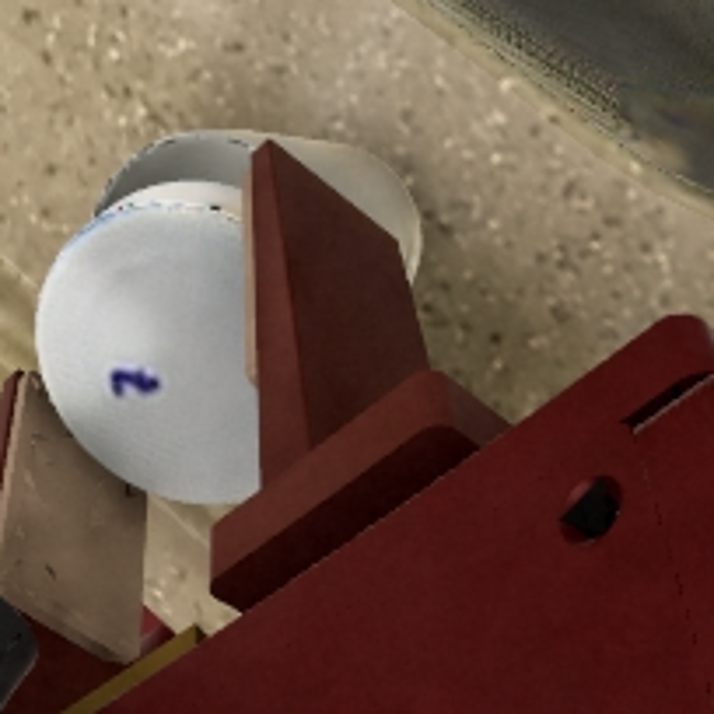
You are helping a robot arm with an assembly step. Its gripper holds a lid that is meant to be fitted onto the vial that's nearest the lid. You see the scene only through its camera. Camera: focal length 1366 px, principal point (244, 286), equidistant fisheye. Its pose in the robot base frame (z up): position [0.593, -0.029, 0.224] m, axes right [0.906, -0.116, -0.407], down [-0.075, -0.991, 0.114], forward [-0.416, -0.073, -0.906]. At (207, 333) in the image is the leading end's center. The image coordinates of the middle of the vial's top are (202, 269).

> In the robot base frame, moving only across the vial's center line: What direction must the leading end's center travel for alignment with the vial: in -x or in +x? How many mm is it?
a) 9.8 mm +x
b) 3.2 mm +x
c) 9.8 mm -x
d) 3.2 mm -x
d
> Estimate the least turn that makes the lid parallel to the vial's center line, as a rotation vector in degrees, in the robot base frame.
[-13, -4, 0]
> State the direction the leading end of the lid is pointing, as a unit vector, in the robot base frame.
[-0.07, 0.23, -0.97]
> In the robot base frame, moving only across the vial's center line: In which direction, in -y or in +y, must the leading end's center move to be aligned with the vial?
+y
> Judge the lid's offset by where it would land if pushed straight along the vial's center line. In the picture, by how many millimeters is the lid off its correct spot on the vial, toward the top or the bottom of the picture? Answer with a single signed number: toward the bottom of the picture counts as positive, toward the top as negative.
+8.6 mm
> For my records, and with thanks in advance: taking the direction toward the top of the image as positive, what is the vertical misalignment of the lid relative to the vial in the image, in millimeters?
-8.6 mm
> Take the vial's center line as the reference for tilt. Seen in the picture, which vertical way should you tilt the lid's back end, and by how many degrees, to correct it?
Up, 14°
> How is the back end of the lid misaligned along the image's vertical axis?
Tilted down
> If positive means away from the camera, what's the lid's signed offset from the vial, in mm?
-1.8 mm
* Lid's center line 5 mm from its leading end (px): (194, 347)
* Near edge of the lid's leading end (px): (352, 292)
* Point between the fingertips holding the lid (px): (192, 319)
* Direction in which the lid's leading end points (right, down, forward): [0.30, -0.33, 0.89]
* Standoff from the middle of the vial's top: 7.5 mm
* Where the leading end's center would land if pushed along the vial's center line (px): (230, 325)
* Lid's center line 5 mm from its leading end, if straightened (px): (190, 338)
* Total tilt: 14°
